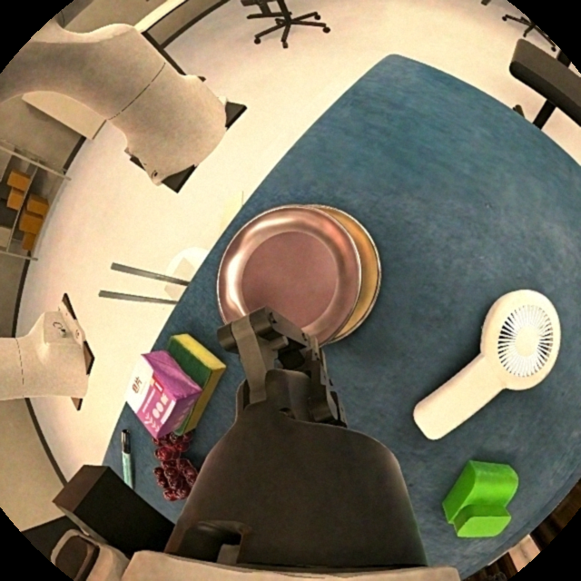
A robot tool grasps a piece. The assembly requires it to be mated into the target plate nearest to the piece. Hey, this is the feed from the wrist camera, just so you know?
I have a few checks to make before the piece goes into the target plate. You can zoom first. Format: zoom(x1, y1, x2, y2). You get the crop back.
zoom(200, 140, 450, 390)
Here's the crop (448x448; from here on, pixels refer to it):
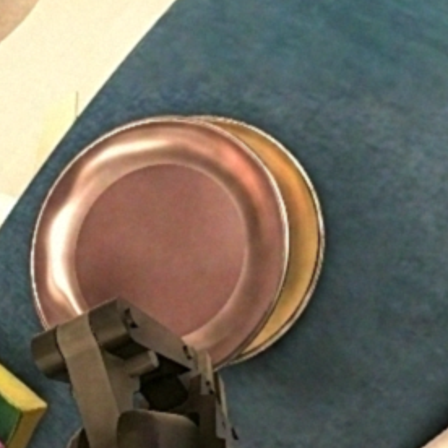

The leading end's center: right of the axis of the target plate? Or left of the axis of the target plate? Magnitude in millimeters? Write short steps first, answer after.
Leading end at (154, 250), target plate at (188, 236)
Gap along the axis ≈ 8.4 mm
Pushed straight in, it lands at (159, 252)
Its miss has a component of 29.7 px left
Scale that way ≈ 1.83 px/mm
Offset = 29.7 / 1.83 = 16.2 mm
So: left, 16.2 mm

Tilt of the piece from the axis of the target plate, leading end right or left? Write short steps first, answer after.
Leading end at (154, 250)
10 mm back along its center line: (147, 245)
If it were straight, that would be at (148, 246)
The difference has a component of 1.1 px left
At about 1.93 px/mm, that's 1.1 / 1.93 = 0.6 mm
Its tail end leans asin(0.6 / 10) = 3° that way, so its leading end points right
So: right

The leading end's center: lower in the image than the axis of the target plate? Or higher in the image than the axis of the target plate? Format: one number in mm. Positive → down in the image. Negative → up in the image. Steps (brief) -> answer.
Leading end at (154, 250), target plate at (188, 236)
Gap along the axis ≈ 8.4 mm
Pushed straight in, it lands at (159, 252)
Its miss has a component of 14.6 px down in the image
Scale that way ≈ 1.87 px/mm
Offset = 14.6 / 1.87 = 7.8 mm
So: 7.8
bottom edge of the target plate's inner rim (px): (189, 365)
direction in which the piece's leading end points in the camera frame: [0.35, 0.16, 0.92]
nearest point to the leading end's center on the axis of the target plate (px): (185, 233)
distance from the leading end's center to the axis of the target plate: 18.0 mm
